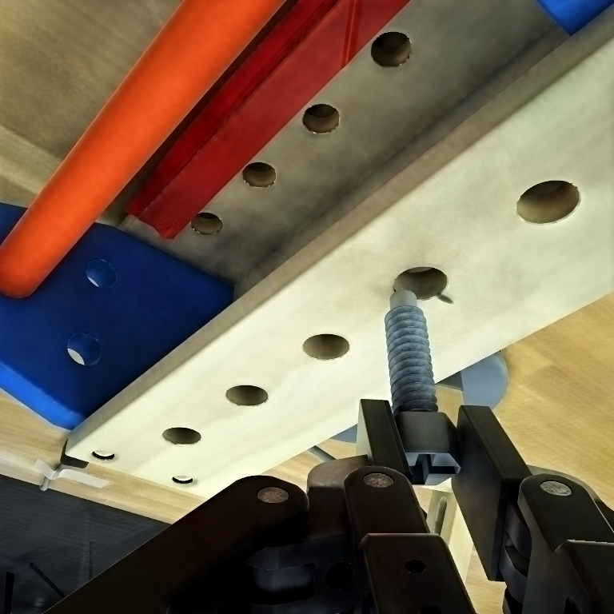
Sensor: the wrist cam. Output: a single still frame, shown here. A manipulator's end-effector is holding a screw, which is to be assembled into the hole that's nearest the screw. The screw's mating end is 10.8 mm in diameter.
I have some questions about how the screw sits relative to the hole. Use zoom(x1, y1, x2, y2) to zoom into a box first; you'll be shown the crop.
zoom(320, 230, 520, 430)
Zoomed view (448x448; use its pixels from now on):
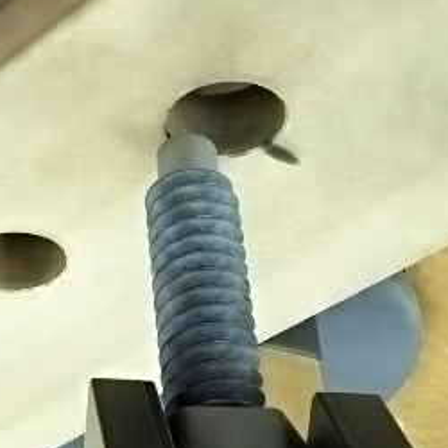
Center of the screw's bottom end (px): x=185, y=150
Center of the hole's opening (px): x=225, y=121
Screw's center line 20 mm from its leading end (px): x=200, y=285
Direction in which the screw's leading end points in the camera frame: [0.00, -0.78, 0.63]
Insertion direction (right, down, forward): [0.00, -0.80, 0.60]
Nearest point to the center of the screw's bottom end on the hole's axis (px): x=227, y=137
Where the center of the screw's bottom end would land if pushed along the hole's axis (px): x=184, y=134
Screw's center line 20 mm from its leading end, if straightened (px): x=199, y=288
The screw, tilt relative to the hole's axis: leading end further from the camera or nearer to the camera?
Further
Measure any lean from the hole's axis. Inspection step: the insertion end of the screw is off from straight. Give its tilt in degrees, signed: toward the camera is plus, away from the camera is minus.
-2.0°
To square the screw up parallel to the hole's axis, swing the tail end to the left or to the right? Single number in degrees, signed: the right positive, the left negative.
-0.6
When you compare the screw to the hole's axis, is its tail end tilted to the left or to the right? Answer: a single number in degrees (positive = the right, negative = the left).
0.6
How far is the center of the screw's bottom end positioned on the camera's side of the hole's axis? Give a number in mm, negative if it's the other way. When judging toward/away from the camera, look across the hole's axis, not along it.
-1.7
